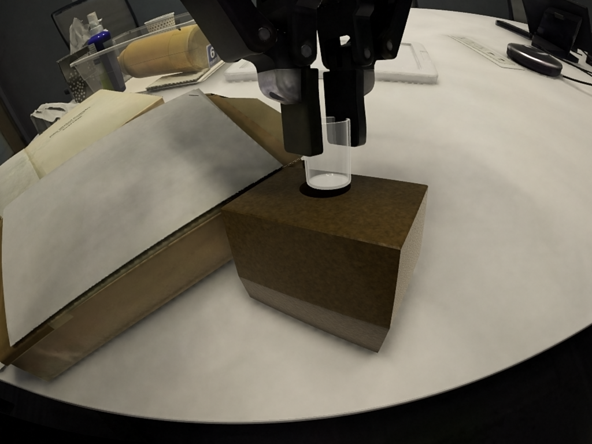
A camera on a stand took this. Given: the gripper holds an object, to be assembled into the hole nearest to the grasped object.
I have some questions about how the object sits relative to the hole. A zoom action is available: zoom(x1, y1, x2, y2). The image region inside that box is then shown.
zoom(260, 130, 370, 240)
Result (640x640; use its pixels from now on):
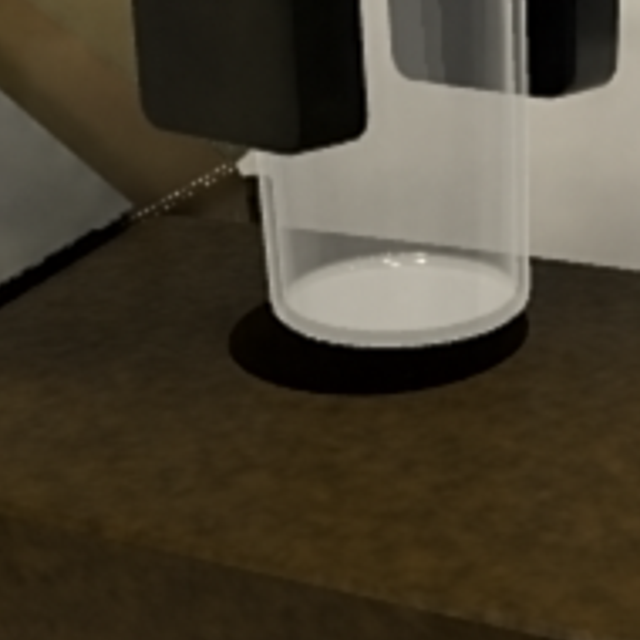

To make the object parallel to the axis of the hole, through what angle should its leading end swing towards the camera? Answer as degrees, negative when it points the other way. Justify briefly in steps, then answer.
Leading end at (400, 304)
20 mm back along its center line: (388, 75)
If it were straight, that would be at (384, 78)
The difference has a component of 3.2 px farther from the camera
At about 3.17 px/mm, that's 3.2 / 3.17 = 1.0 mm
Its rear end leans asin(1.0 / 20) = 3° that way, so its leading end points closer to the camera
Answer: -3

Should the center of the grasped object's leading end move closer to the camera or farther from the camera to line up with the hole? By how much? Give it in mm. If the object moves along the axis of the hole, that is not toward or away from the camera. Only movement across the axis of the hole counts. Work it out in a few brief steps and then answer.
Leading end at (400, 304), hole at (378, 329)
Gap along the axis ≈ 1.7 mm
Pushed straight in, it lands at (401, 322)
Its miss has a component of 6.2 px farther from the camera
Scale that way ≈ 4.64 px/mm
Offset = 6.2 / 4.64 = 1.3 mm
Answer: 1.3 mm closer
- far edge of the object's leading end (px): (396, 263)
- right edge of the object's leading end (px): (529, 298)
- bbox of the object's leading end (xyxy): [273, 263, 529, 351]
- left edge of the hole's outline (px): (227, 340)
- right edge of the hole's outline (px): (528, 320)
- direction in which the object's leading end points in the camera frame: [0.09, 0.89, 0.45]
